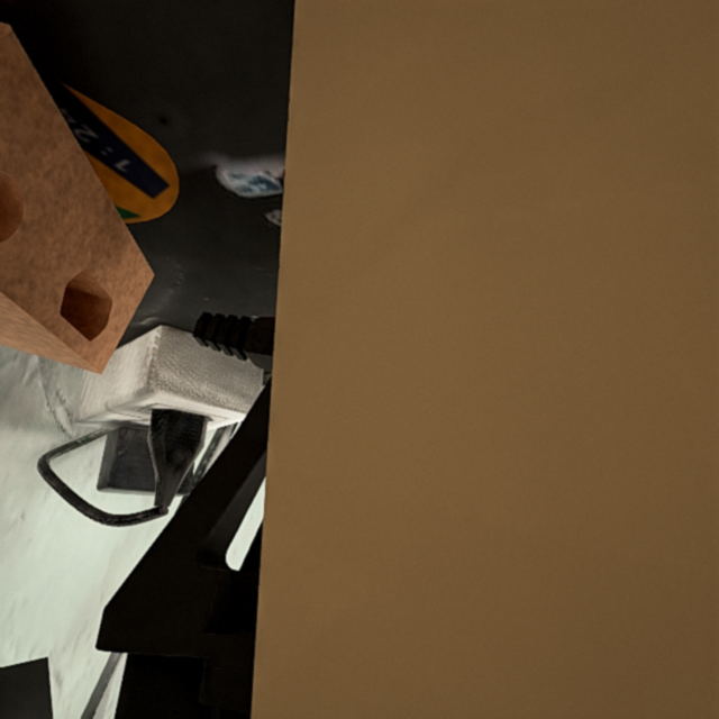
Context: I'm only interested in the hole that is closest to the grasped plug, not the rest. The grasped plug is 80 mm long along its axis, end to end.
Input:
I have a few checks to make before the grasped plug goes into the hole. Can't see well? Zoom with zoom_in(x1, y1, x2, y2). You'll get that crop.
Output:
zoom_in(0, 140, 320, 460)
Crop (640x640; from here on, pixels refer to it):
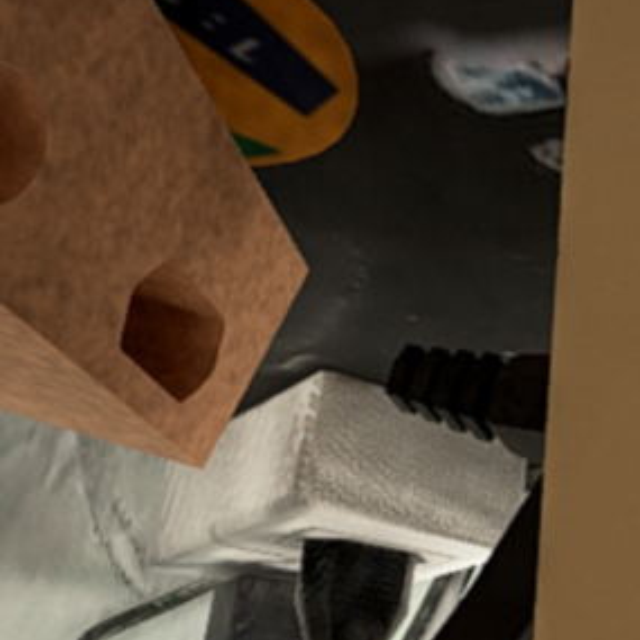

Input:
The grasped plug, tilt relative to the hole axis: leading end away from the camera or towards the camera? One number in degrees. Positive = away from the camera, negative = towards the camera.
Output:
10

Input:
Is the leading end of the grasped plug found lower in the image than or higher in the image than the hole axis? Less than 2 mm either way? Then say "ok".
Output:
Higher

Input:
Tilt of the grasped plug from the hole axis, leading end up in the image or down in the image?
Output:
Down

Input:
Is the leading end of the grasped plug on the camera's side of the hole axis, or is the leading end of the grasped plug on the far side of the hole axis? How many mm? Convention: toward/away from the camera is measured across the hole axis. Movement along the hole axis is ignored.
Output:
13.0 mm to the far side

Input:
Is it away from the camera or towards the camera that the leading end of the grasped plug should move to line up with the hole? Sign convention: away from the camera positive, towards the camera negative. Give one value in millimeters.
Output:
-13.0

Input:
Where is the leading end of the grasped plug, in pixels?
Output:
[405, 377]

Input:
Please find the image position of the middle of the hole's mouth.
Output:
[177, 333]

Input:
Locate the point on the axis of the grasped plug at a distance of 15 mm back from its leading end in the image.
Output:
[490, 398]

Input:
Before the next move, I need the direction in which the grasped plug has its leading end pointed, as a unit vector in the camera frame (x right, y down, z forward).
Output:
[-0.96, -0.22, 0.18]

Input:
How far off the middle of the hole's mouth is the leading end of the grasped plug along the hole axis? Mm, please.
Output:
29.6 mm

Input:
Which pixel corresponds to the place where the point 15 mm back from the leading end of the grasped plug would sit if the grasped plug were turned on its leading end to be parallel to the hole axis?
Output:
[494, 404]

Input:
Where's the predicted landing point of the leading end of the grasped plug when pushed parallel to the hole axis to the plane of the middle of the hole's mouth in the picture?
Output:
[230, 325]
